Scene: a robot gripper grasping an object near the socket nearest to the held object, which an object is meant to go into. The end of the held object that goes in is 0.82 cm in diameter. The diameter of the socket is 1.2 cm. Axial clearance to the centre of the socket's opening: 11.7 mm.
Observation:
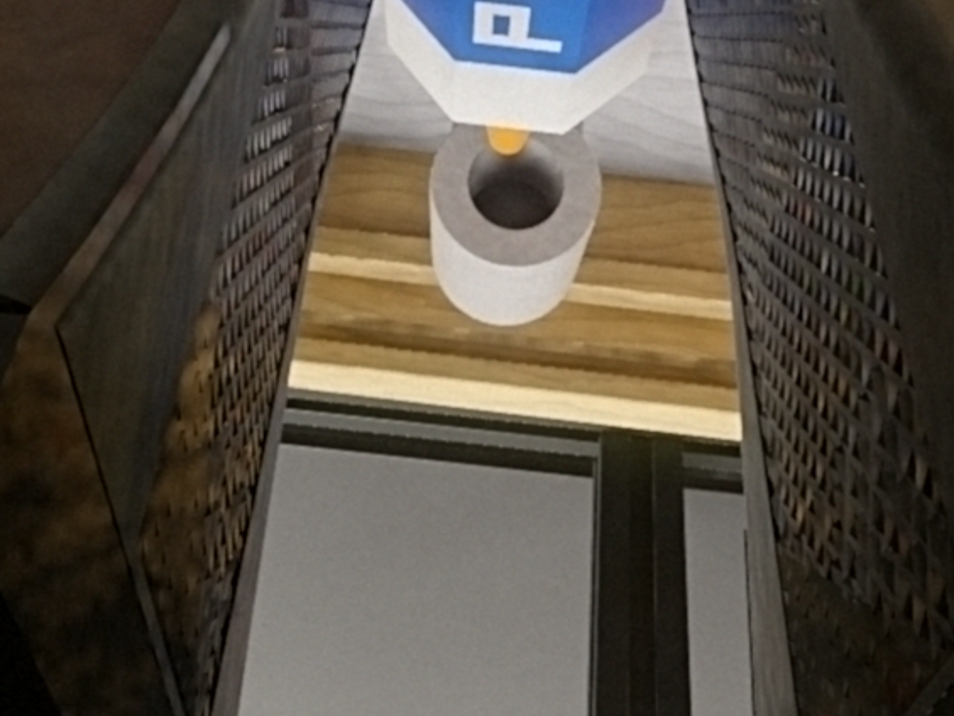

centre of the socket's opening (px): (516, 182)
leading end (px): (507, 137)
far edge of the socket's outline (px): (522, 136)
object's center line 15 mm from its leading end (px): (514, 75)
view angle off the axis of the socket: 19 degrees
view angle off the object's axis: 26 degrees
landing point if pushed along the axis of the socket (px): (503, 172)
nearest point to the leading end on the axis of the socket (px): (521, 148)
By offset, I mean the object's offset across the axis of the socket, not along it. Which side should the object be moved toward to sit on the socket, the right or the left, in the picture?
right
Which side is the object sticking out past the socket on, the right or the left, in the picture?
left
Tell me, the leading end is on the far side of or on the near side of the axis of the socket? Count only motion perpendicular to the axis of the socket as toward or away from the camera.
far side
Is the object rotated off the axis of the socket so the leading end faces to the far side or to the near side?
near side
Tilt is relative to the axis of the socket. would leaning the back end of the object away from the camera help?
no
